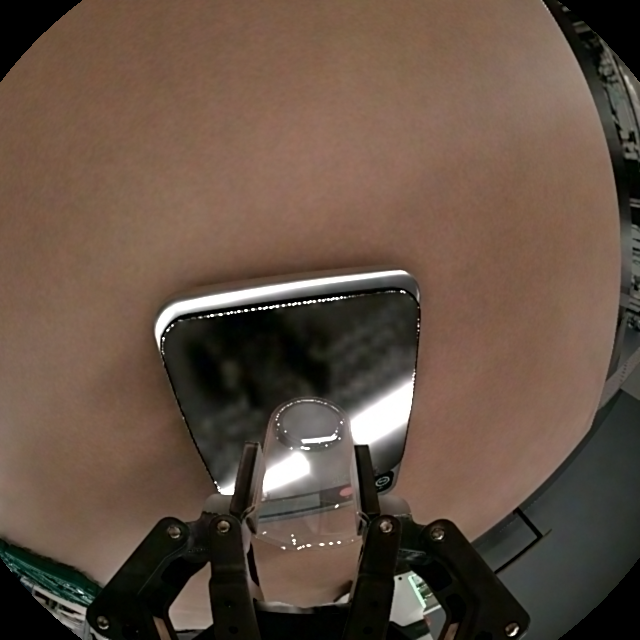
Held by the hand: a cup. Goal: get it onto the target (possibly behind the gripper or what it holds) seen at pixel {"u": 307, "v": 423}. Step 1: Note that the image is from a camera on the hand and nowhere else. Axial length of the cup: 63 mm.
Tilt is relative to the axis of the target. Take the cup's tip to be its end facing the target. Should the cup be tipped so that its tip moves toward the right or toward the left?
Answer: Its tip should move toward the left.
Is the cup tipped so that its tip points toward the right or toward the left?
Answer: Its tip points toward the right.
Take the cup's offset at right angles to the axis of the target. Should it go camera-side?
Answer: No.
